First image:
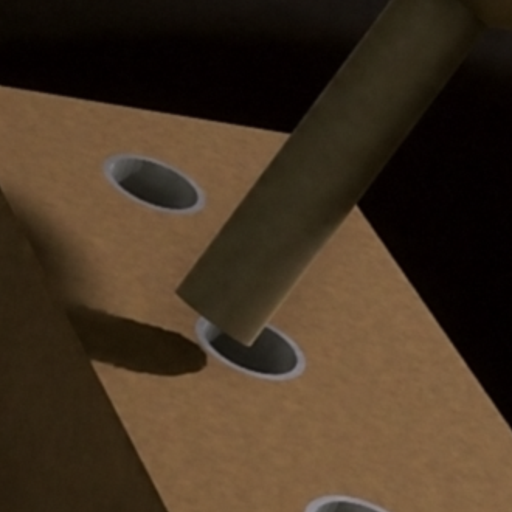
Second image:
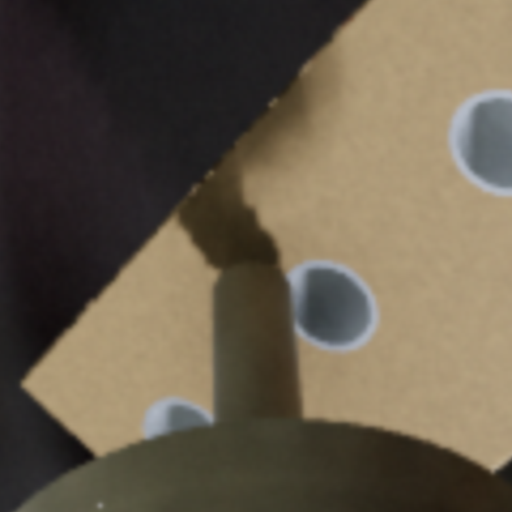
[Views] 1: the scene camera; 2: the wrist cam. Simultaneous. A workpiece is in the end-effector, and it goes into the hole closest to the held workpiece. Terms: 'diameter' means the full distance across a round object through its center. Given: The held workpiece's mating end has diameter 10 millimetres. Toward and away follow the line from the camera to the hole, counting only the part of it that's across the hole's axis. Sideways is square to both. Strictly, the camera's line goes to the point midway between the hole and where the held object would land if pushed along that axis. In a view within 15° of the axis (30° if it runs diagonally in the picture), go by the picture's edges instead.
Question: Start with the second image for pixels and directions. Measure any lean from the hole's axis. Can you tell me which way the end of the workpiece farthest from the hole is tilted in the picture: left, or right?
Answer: Right

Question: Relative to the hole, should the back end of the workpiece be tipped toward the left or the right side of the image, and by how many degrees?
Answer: Toward the left side, 24 degrees

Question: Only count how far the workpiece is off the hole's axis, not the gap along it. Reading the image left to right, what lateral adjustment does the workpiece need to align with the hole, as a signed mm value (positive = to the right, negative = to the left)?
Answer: +8 mm
